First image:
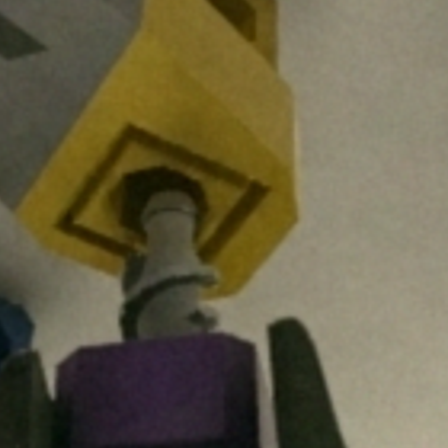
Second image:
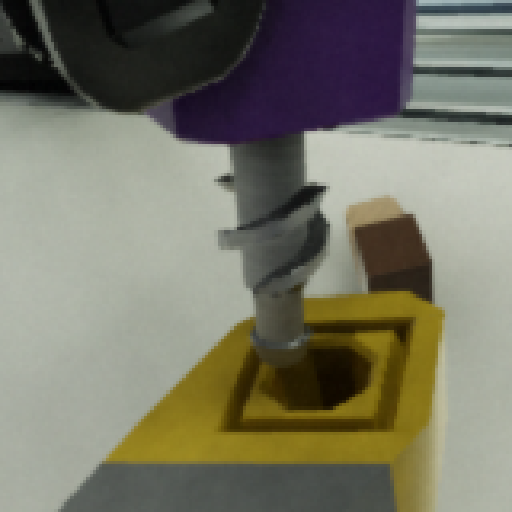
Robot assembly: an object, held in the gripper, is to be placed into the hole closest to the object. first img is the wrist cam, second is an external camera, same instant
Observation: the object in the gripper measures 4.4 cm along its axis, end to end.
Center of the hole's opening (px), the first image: (158, 208)
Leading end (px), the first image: (170, 201)
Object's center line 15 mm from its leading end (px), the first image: (169, 316)
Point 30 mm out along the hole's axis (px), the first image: (134, 422)
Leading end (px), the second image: (282, 357)
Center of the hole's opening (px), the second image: (319, 372)
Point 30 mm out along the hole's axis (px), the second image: (250, 43)
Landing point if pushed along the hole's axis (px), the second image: (286, 374)
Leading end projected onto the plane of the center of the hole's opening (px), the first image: (171, 187)
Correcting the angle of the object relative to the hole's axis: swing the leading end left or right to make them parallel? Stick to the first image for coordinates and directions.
Right
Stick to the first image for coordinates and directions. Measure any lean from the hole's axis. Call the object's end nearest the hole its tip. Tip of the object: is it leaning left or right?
Left.
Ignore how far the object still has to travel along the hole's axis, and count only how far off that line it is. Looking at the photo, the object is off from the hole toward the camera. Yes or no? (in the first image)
Yes
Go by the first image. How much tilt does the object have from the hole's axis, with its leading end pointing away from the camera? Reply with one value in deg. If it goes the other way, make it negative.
-10
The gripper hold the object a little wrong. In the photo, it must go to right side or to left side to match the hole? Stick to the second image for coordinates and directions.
Right side
